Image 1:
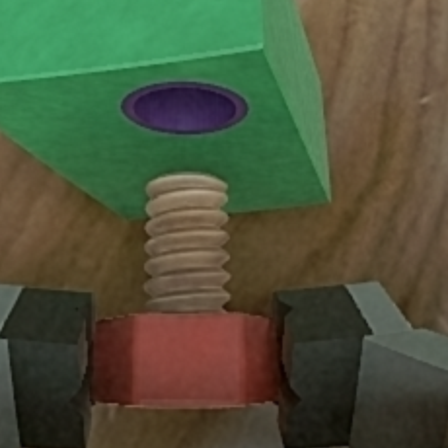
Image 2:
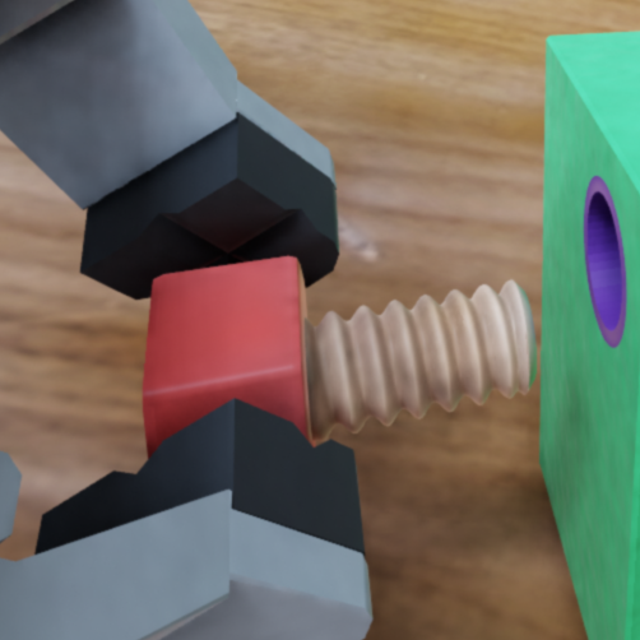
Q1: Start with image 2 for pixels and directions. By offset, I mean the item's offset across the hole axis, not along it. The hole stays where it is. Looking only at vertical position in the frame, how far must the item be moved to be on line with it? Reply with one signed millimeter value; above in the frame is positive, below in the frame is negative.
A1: +6 mm
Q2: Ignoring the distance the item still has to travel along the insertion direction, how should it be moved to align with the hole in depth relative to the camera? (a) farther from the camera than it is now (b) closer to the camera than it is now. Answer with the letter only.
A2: b
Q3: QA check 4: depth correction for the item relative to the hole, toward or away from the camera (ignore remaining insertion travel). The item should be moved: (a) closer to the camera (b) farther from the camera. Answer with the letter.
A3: a
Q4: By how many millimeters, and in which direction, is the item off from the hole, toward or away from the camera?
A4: 8 mm away from the camera
